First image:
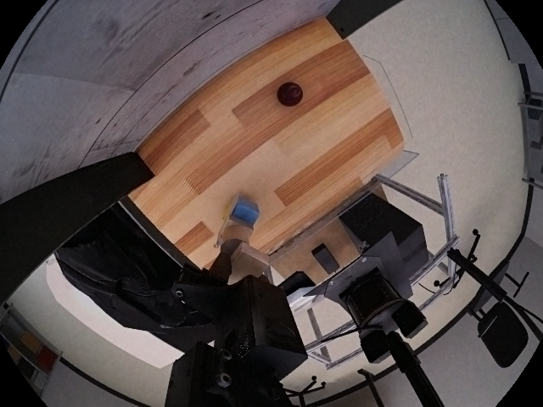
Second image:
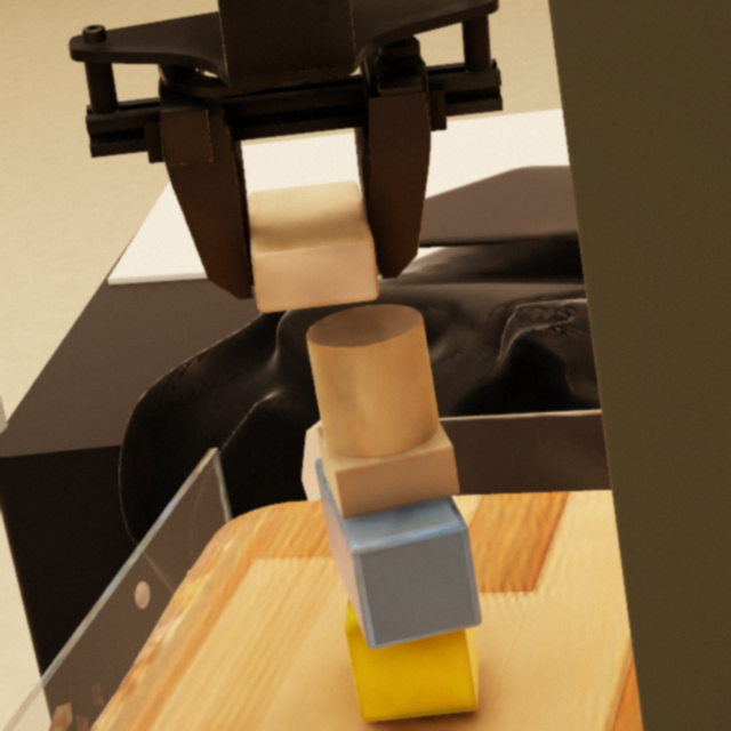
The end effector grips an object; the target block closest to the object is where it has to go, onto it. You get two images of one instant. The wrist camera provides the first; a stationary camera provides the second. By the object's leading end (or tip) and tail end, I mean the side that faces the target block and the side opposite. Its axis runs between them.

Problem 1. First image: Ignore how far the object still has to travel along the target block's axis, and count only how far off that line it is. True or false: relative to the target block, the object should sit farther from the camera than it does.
False
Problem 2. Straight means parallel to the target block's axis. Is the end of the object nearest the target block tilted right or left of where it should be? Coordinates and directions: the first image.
right
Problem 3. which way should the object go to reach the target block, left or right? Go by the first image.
left
